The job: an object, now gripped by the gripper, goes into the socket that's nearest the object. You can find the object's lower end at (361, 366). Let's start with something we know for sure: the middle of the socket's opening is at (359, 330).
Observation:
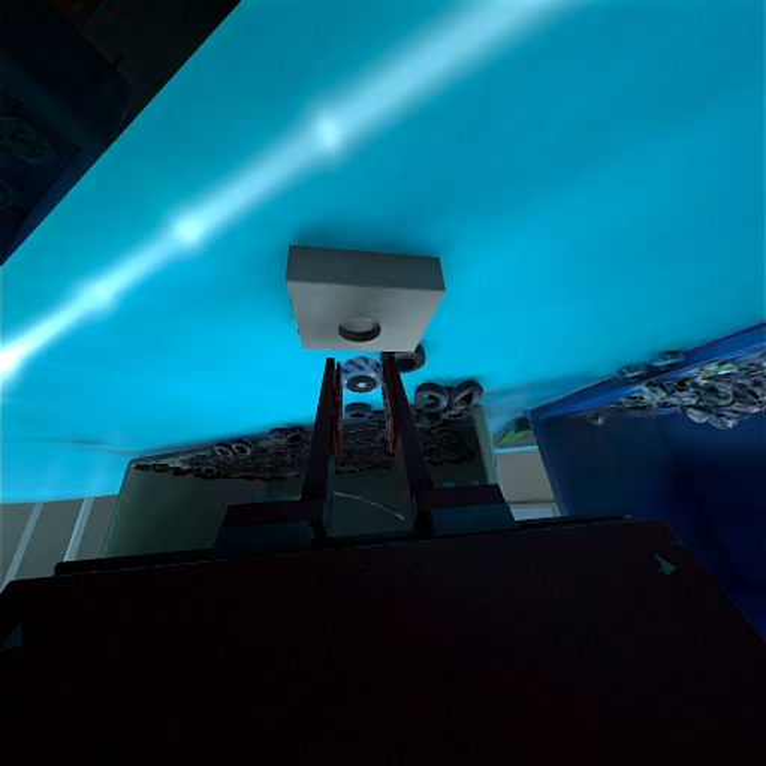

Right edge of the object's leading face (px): (379, 365)
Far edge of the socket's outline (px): (360, 342)
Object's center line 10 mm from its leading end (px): (361, 381)
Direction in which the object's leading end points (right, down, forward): [-0.08, -0.82, 0.56]
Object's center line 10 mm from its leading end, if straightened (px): (361, 383)
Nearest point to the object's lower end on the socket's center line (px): (360, 364)
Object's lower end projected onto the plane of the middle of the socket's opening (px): (360, 333)
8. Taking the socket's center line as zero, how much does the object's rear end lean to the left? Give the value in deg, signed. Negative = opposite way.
-1
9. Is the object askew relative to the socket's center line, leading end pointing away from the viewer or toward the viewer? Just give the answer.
Away
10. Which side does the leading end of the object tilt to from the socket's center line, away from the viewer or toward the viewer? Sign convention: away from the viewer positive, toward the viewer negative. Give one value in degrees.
12
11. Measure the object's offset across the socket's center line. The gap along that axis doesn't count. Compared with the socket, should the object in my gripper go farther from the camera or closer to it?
It should go closer to the camera.
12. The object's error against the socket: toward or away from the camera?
Away
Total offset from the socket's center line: 2.5 mm
